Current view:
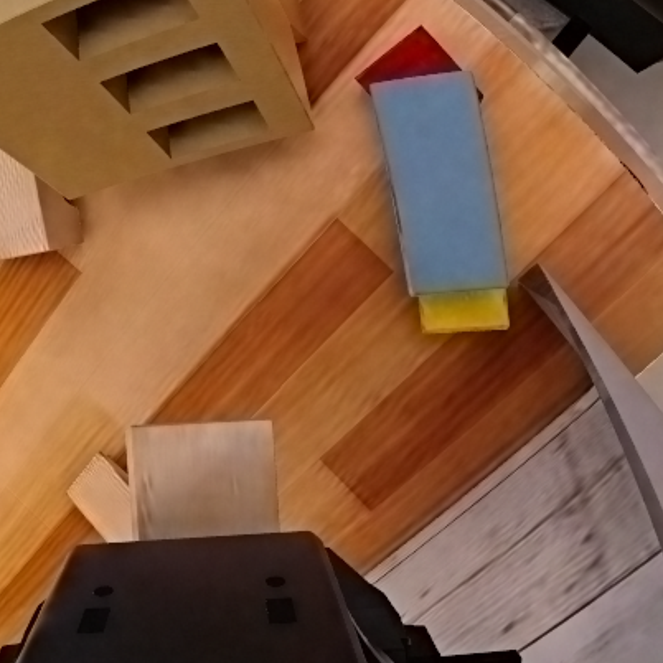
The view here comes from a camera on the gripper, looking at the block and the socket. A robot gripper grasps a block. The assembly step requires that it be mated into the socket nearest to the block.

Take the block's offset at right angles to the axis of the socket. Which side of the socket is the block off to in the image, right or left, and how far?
Left, 3.1 mm

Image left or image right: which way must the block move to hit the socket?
Image right

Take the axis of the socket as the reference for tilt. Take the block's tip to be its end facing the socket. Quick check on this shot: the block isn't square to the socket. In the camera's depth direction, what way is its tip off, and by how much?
Toward the camera, 7.3°

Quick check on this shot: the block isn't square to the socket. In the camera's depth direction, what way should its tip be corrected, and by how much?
Away from the camera, 7.3°

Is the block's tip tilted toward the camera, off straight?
Yes.

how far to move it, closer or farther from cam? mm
farther, 2.7 mm

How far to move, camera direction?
2.7 mm away from the camera.
